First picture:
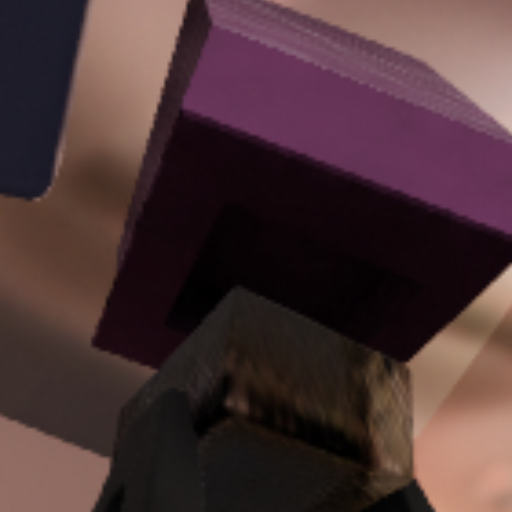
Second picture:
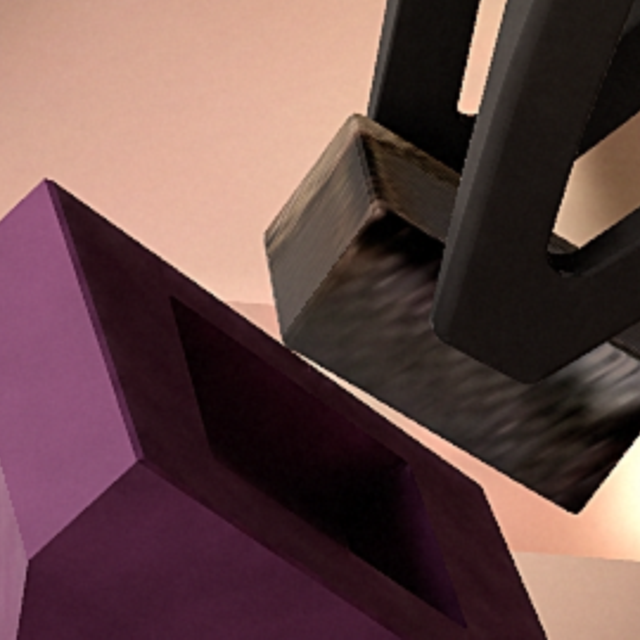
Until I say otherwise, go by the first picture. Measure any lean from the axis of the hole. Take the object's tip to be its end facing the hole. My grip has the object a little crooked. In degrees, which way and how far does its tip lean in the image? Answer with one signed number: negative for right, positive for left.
7°

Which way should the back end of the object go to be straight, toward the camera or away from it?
Away from the camera, by 7°.

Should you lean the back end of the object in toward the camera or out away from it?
away

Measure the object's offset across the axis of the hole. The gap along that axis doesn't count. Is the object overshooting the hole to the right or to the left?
left

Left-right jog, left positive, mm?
-0.7 mm

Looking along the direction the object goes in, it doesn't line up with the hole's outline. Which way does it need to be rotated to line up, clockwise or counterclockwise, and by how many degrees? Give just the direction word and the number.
counterclockwise 11

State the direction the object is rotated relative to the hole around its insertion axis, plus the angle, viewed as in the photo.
clockwise, 11°
